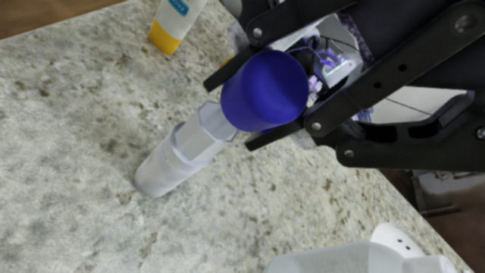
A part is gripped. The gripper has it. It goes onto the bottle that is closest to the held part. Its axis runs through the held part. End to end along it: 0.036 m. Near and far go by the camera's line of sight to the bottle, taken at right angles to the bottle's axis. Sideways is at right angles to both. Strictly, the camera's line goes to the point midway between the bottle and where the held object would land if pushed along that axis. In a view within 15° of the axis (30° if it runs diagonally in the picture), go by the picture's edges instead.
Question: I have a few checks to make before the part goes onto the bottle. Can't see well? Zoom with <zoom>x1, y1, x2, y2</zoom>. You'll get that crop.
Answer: <zoom>170, 10, 340, 180</zoom>
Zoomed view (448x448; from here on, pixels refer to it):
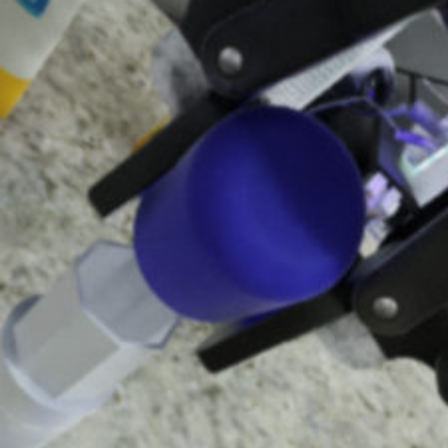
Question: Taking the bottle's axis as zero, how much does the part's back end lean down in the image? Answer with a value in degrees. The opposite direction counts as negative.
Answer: 5
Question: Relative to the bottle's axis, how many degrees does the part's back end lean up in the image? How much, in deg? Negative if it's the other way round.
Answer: -5
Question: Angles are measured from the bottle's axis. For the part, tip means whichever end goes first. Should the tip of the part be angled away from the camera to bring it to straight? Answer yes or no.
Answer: no
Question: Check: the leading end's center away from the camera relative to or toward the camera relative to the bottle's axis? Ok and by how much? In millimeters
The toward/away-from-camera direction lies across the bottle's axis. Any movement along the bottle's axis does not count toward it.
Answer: away, 8.1 mm
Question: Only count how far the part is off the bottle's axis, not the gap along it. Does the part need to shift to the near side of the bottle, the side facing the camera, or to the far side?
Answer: near
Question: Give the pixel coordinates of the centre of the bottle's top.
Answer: (129,292)
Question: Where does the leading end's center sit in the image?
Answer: (210,242)
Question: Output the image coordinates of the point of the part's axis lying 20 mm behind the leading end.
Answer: (253,218)
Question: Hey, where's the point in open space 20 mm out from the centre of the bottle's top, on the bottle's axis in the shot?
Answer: (180,248)
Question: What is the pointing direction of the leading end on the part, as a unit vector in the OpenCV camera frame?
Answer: [-0.38, 0.09, 0.92]
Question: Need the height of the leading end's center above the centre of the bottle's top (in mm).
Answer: 21.3 mm
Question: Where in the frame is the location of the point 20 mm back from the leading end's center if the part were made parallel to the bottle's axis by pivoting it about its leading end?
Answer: (273,189)
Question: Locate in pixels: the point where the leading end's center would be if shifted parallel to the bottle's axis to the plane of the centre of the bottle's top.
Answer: (156,288)
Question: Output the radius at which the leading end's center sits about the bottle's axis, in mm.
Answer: 8.7 mm
